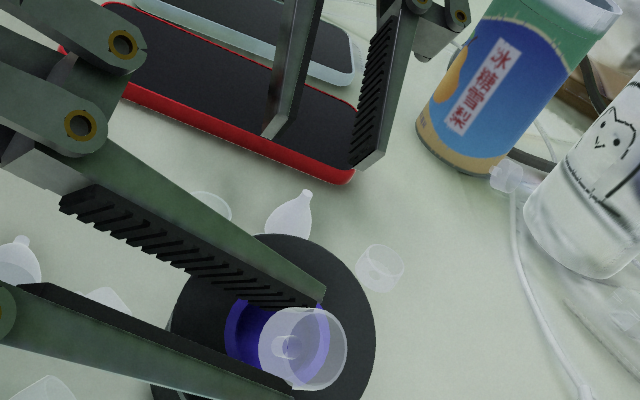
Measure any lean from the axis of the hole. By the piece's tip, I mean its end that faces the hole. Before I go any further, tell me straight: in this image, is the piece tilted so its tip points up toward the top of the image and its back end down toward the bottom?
Yes
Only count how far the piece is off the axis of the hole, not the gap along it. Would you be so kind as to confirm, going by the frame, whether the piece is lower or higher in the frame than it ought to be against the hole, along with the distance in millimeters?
Lower, 4.0 mm
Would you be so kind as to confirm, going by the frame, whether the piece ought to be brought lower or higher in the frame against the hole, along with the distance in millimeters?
Higher, 4.0 mm
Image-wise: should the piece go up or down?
Up
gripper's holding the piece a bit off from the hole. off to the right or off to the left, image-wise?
to the left
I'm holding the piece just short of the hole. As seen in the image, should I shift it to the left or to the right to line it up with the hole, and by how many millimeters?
To the right, 1.9 mm
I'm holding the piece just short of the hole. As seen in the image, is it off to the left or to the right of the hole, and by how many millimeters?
To the left, 1.9 mm
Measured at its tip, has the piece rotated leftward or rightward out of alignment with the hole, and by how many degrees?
Leftward, 19°
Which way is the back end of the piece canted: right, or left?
It's canted right.
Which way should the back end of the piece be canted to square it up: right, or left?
It should be canted left.
